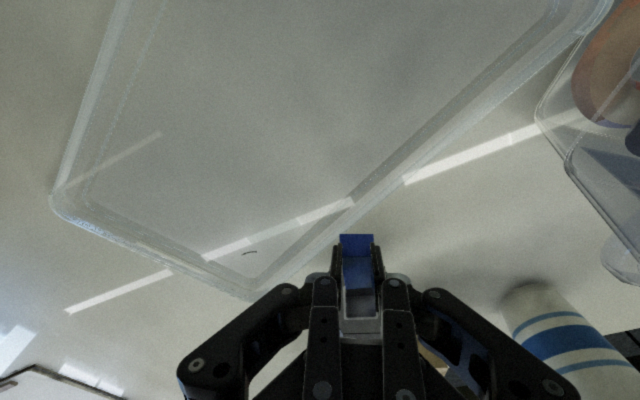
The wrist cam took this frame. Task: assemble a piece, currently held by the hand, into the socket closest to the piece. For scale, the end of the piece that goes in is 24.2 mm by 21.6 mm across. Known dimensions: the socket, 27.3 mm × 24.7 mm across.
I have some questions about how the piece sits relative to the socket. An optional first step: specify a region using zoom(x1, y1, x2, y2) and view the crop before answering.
zoom(280, 180, 430, 330)
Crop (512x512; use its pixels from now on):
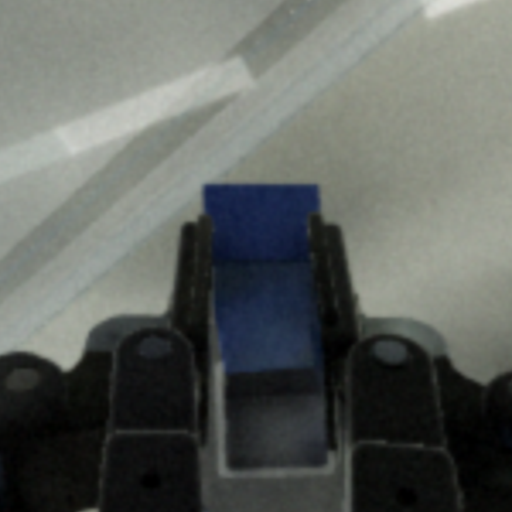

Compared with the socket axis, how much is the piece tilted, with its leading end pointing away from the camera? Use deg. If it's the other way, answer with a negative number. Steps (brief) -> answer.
Leading end at (270, 331)
30 mm back along its center line: (262, 211)
If it were straight, that would be at (264, 227)
The difference has a component of 17.7 px further from the camera
At about 3.74 px/mm, that's 17.7 / 3.74 = 4.7 mm
Its rear end leans asin(4.7 / 30) = 9° that way, so its leading end points nearer to the camera
So: -9

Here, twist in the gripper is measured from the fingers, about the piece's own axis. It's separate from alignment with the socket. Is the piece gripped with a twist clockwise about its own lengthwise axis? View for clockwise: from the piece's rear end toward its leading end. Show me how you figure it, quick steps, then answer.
Across its leading end, its midline runs from (221, 334) to (319, 328)
Square in the fingers, that would run from (221, 332) to (320, 330)
So it's rolled about 4° anticlockwise
So: No

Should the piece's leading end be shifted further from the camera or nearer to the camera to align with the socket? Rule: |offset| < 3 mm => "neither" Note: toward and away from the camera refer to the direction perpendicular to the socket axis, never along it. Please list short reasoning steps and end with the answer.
Leading end at (270, 331), socket at (276, 414)
Gap along the axis ≈ 36.1 mm
Pushed straight in, it lands at (275, 434)
Its miss has a component of 19.8 px nearer to the camera
Scale that way ≈ 3.86 px/mm
Offset = 19.8 / 3.86 = 5.1 mm
So: Further

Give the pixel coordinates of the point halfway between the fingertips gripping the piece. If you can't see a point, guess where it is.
(263, 260)

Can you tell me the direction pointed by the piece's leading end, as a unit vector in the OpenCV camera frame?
[0.11, 0.89, 0.44]

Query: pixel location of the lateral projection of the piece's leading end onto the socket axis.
(271, 311)

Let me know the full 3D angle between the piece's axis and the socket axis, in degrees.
9°
